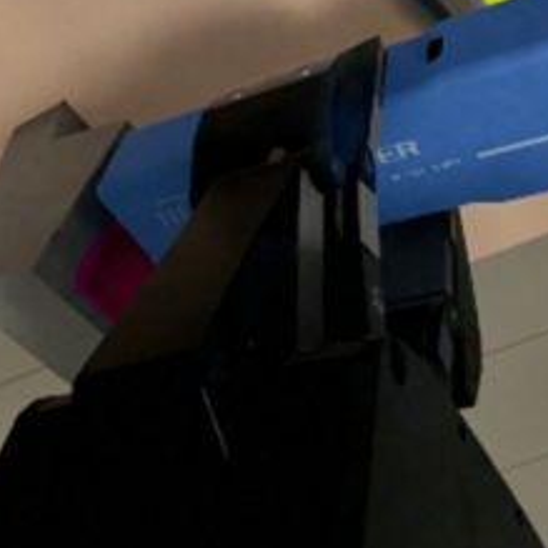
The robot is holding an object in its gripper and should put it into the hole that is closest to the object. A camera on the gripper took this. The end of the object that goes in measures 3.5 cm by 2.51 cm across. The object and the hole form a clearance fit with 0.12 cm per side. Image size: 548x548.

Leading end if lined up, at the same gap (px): [161, 281]
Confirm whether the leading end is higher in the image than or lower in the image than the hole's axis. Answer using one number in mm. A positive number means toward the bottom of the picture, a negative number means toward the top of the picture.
-21.0
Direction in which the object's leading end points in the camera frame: [-0.90, 0.26, 0.36]
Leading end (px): [143, 205]
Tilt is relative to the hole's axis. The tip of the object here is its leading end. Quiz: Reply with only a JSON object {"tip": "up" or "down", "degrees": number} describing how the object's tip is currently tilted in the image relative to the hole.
{"tip": "down", "degrees": 4}
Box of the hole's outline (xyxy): [80, 201, 205, 365]
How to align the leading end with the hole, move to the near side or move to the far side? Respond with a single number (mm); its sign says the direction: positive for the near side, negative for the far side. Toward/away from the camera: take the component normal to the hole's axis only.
-2.7
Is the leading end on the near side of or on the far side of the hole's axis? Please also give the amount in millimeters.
Near side, 2.7 mm
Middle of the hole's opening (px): [148, 283]
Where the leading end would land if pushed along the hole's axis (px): [130, 207]
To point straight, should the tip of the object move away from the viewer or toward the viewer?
away
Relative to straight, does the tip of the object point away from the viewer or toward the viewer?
toward
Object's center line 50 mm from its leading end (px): [306, 159]
